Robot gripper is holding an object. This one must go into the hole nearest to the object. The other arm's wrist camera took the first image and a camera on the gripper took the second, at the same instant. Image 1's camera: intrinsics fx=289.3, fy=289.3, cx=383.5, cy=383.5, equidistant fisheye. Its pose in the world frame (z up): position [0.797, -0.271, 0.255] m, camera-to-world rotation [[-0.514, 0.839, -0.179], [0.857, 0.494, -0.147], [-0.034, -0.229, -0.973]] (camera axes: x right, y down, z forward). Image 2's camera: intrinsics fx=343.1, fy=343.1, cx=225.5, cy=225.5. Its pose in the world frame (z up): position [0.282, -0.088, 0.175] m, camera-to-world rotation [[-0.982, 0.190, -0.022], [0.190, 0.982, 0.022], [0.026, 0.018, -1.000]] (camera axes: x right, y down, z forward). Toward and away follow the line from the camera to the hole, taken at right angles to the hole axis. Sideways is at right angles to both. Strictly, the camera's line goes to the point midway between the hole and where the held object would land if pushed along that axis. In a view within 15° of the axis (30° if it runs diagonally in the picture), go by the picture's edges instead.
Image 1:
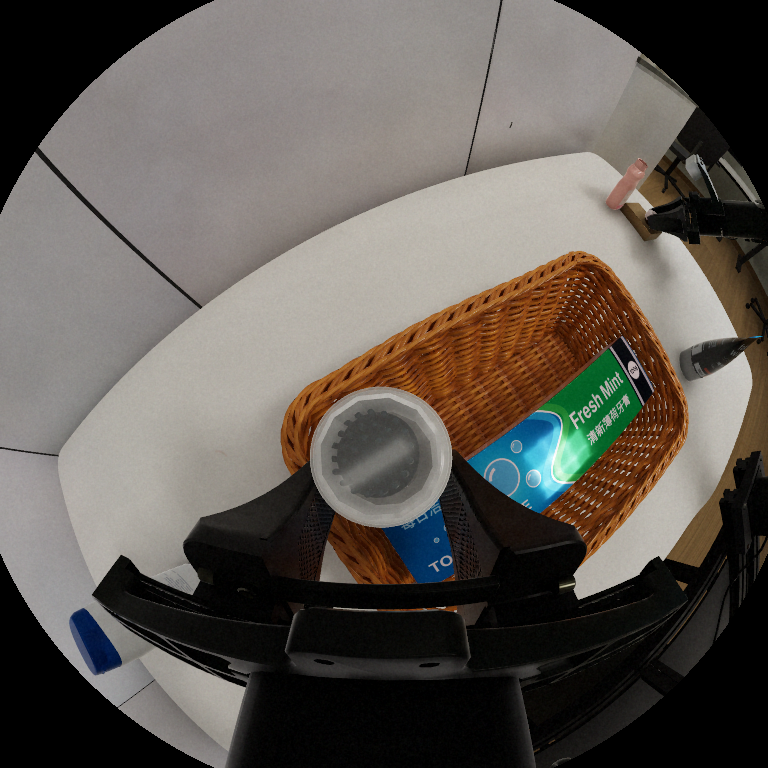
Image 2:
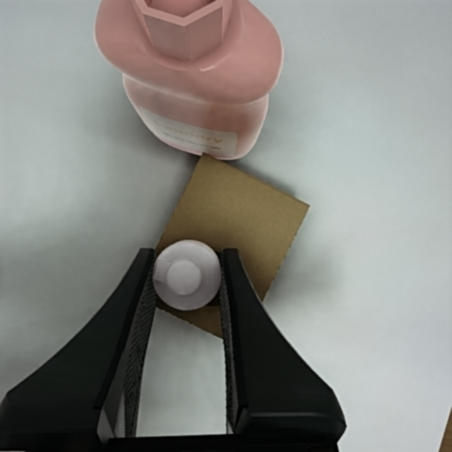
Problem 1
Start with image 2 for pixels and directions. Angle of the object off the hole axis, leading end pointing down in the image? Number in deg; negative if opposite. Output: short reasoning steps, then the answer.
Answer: Leading end at (189, 271)
10 mm back along its center line: (187, 274)
If it were straight, that would be at (187, 274)
The difference has a component of 0.4 px up in the image
At about 2.64 px/mm, that's 0.4 / 2.64 = 0.2 mm
Its back end leans asin(0.2 / 10) = 1° that way, so its leading end points down in the image
Final answer: 1
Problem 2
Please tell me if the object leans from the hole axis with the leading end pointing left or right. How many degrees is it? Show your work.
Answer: Leading end at (189, 271)
10 mm back along its center line: (187, 274)
If it were straight, that would be at (187, 274)
The difference has a component of 0.2 px right
At about 2.65 px/mm, that's 0.2 / 2.65 = 0.1 mm
Its back end leans asin(0.1 / 10) = 1° that way, so its leading end points left
Final answer: 1° left
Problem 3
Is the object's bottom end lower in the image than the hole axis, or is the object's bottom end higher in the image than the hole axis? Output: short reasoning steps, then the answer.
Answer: Leading end at (189, 271), hole at (211, 282)
Gap along the axis ≈ 9.7 mm
Pushed straight in, it lands at (191, 267)
Its miss has a component of 14.4 px up in the image
Scale that way ≈ 2.29 px/mm
Offset = 14.4 / 2.29 = 6.3 mm
Final answer: higher
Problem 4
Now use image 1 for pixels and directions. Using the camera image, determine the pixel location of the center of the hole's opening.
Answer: (650, 223)
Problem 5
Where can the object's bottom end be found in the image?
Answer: (650, 220)
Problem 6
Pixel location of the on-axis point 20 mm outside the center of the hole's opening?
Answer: (656, 217)
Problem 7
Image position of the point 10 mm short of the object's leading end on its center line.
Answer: (653, 216)
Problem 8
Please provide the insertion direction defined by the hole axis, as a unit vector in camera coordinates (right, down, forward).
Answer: [0.03, 0.23, 0.97]
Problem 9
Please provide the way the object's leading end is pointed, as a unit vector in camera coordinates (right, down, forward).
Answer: [0.04, 0.24, 0.97]
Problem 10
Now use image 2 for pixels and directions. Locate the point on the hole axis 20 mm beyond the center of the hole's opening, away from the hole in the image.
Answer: (210, 291)
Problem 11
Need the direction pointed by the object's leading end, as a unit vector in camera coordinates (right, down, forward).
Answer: [-0.03, 0.00, 1.00]
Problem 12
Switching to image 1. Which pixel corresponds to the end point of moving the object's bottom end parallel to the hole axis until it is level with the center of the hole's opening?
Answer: (647, 223)
